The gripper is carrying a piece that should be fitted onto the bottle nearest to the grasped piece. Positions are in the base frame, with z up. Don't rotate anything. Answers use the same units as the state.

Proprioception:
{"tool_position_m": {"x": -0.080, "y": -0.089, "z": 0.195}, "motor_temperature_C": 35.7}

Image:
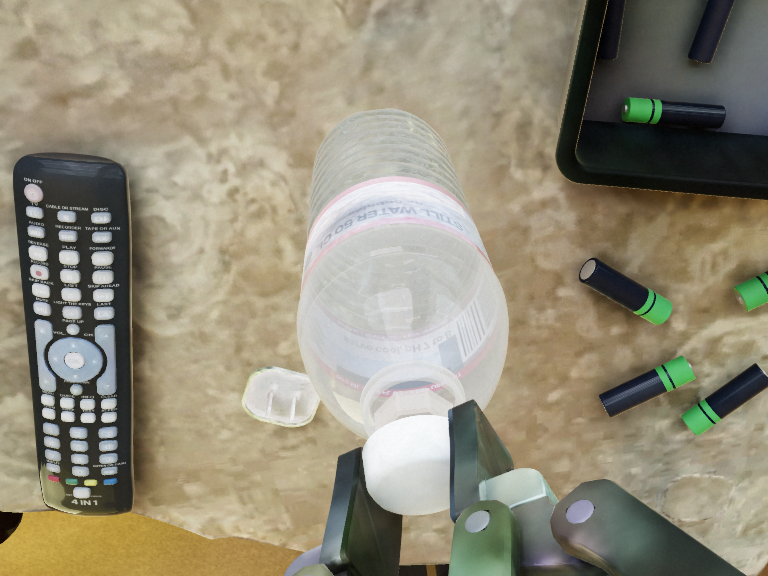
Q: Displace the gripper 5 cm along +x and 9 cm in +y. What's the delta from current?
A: {"x": 0.050, "y": 0.090, "z": 0.000}
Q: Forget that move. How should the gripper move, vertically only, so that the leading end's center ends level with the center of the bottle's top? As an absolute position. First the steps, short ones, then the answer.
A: Now at {"x": -0.080, "y": -0.089, "z": 0.195}
Move by {"x": 0.000, "y": 0.000, "z": -0.005}
x: -0.080 + 0.000 = -0.080
y: -0.089 + 0.000 = -0.089
z: 0.195 - 0.005 = 0.190
So: {"x": -0.080, "y": -0.089, "z": 0.190}
